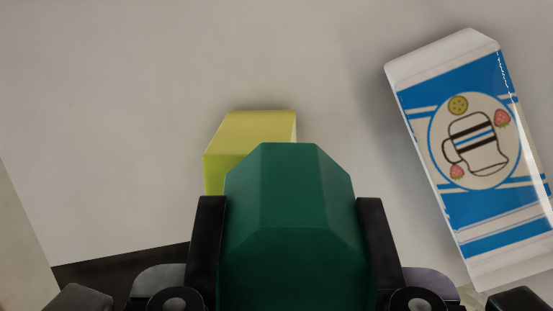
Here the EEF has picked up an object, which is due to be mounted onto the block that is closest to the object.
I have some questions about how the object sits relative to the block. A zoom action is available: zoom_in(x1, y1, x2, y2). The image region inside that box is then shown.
zoom_in(130, 11, 430, 311)
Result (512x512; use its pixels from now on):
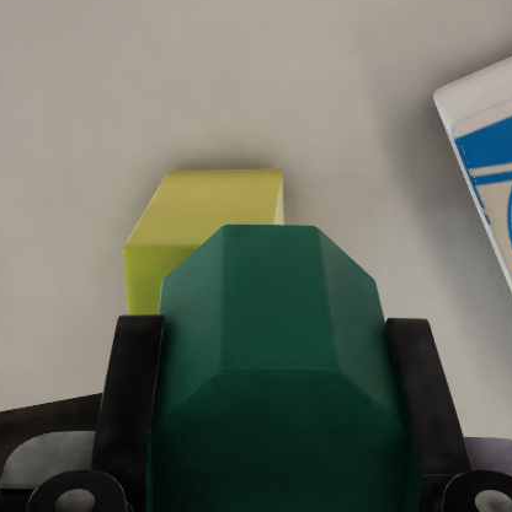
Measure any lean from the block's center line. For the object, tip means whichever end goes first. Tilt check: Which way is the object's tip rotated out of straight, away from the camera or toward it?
The tip is rotated 10° toward the camera.
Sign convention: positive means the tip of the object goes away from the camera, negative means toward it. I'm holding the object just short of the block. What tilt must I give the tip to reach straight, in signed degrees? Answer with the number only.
10
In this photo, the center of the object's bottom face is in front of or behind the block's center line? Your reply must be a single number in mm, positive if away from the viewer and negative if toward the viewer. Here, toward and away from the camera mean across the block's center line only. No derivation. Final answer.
-13
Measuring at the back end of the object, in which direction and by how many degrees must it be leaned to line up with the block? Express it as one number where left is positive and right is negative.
+7°
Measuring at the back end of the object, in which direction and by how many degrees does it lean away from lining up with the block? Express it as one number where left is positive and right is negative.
-7°
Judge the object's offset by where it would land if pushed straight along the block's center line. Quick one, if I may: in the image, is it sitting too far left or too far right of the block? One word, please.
right
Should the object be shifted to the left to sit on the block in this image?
Yes
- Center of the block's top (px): [198, 314]
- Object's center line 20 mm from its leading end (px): [273, 387]
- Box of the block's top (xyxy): [119, 244, 274, 379]
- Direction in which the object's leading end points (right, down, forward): [-0.02, -0.51, 0.86]
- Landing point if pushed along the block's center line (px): [275, 270]
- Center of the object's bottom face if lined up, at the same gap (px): [183, 363]
